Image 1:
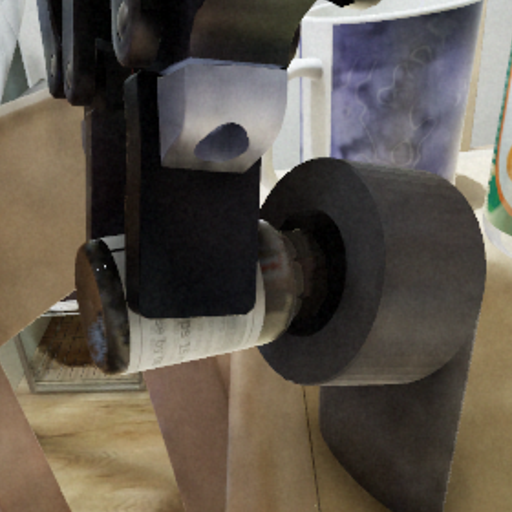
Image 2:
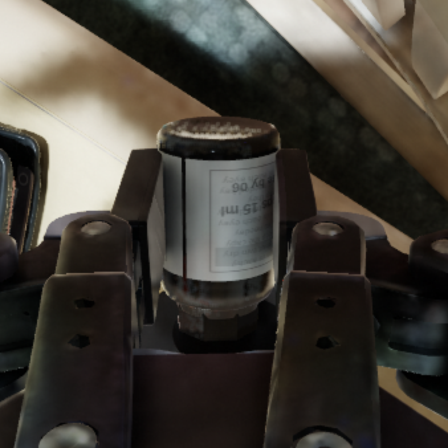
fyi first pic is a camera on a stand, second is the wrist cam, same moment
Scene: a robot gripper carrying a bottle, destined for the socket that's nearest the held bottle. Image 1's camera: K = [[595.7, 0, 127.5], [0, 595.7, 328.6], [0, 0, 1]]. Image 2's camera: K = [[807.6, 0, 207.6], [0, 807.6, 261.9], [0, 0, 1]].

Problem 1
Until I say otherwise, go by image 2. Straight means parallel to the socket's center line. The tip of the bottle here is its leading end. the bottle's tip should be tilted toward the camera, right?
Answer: no
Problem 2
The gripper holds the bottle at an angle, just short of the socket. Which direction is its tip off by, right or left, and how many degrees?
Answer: Left, 4 degrees
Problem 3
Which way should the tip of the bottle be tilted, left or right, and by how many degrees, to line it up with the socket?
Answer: Right, 4 degrees
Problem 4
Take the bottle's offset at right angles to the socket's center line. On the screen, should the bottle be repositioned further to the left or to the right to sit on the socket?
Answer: It should be repositioned further to the right.
